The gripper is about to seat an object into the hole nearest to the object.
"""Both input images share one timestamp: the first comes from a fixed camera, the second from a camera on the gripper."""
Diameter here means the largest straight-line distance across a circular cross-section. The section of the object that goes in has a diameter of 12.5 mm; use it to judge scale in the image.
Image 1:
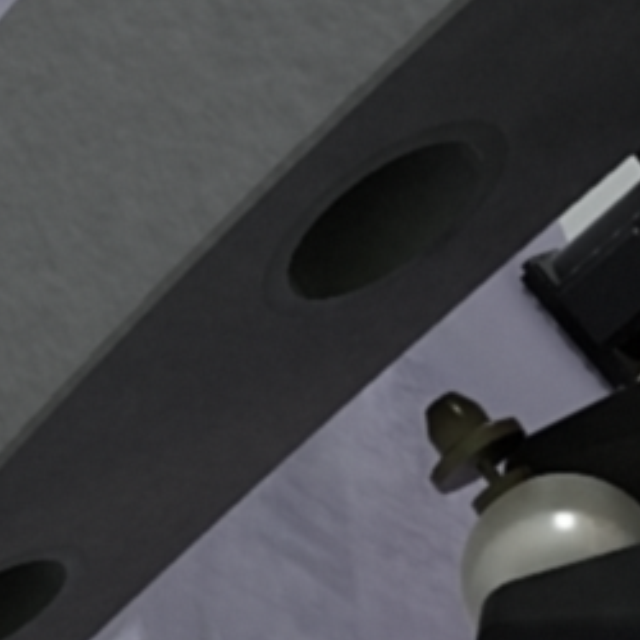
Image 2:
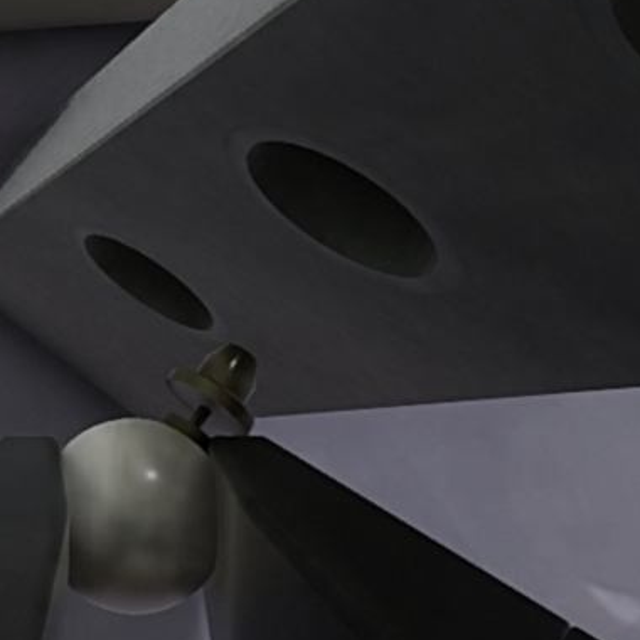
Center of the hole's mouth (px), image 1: (387, 223)
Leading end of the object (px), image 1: (438, 400)
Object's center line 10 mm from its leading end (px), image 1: (527, 526)
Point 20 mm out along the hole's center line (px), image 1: (568, 468)
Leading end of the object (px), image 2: (244, 351)
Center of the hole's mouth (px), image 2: (339, 210)
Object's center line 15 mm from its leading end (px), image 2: (125, 526)
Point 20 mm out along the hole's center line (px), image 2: (183, 444)
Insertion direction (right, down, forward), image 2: [0.58, -0.76, 0.28]
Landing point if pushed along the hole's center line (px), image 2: (325, 230)
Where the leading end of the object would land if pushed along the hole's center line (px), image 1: (346, 271)

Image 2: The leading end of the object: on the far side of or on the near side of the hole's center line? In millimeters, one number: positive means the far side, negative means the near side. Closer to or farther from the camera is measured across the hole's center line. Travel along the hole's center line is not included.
+5

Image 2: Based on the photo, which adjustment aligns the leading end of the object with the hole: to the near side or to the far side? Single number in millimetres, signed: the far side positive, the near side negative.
-5

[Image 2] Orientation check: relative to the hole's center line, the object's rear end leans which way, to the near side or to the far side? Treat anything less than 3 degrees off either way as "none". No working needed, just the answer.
none

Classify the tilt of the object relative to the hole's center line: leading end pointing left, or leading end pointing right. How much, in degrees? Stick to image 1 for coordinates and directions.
Right, 0.4 degrees

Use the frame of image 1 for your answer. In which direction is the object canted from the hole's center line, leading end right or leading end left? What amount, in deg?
Right, 0.4 degrees
